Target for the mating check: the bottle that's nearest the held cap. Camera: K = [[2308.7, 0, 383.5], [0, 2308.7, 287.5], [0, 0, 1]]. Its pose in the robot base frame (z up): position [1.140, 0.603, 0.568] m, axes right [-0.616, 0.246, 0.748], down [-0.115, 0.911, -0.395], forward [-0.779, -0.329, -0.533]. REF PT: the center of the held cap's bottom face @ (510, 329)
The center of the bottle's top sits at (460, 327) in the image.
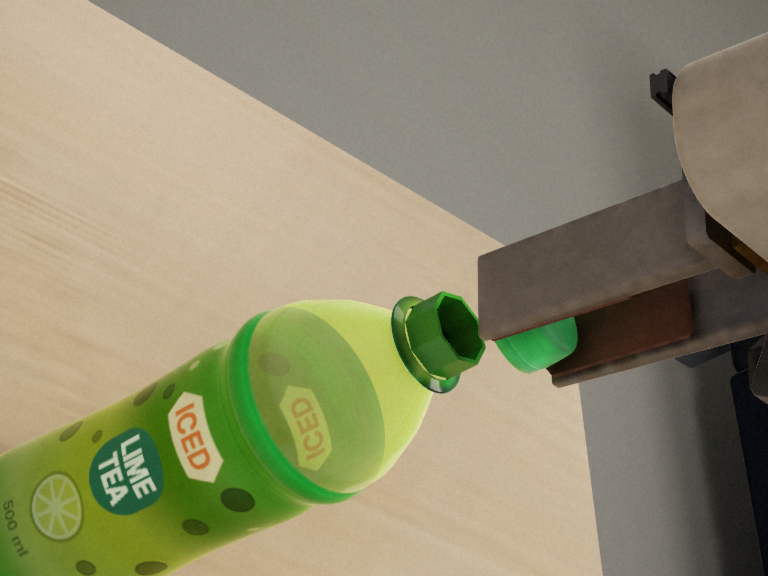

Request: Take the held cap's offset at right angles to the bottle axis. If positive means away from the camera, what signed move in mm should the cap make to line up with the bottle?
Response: +4.6 mm
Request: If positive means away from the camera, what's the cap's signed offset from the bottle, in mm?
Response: -4.6 mm
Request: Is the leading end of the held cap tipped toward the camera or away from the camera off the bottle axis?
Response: Toward
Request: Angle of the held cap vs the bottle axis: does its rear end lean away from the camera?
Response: Yes
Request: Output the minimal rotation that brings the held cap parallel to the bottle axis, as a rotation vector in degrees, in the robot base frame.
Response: [-3, 6, 0]
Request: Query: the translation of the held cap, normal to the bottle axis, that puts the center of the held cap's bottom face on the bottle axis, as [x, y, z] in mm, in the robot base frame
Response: [-1.7, -8.5, 0.0]
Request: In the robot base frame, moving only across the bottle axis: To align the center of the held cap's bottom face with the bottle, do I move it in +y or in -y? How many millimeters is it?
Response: -y, 8.5 mm
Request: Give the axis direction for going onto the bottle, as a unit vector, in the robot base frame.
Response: [0.00, 0.00, -1.00]
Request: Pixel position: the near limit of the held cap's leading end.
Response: (492, 338)
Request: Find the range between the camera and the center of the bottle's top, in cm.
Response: 70.4 cm
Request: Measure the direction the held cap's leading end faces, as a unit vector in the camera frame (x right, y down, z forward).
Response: [-0.80, 0.43, 0.42]
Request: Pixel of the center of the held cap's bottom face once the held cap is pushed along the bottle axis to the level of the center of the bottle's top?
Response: (463, 352)
